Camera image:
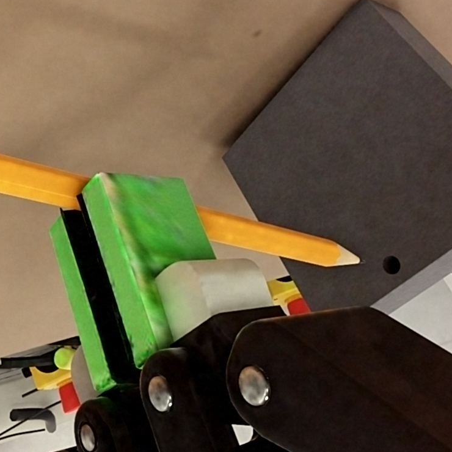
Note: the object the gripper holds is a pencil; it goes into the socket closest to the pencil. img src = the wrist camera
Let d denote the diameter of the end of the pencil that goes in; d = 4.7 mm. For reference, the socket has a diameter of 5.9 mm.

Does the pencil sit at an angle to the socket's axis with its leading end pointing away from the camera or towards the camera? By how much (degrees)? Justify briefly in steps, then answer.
Leading end at (365, 262)
50 mm back along its center line: (237, 231)
If it were straight, that would be at (250, 269)
The difference has a component of 13.2 px away from the camera
At about 3.05 px/mm, that's 13.2 / 3.05 = 4.3 mm
Its tail end leans asin(4.3 / 50) = 5° that way, so its leading end points towards the camera
So: Towards, 5°
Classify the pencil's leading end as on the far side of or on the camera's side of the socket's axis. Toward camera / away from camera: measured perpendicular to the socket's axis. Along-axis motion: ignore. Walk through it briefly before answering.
Leading end at (365, 262), socket at (391, 265)
Gap along the axis ≈ 21.1 mm
Pushed straight in, it lands at (402, 260)
Its miss has a component of 12.2 px towards the camera
Scale that way ≈ 3.0 px/mm
Offset = 12.2 / 3.0 = 4.1 mm
So: Camera's side
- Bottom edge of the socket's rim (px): (392, 274)
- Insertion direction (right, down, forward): [0.79, 0.06, 0.61]
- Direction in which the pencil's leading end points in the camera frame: [0.84, 0.24, 0.49]
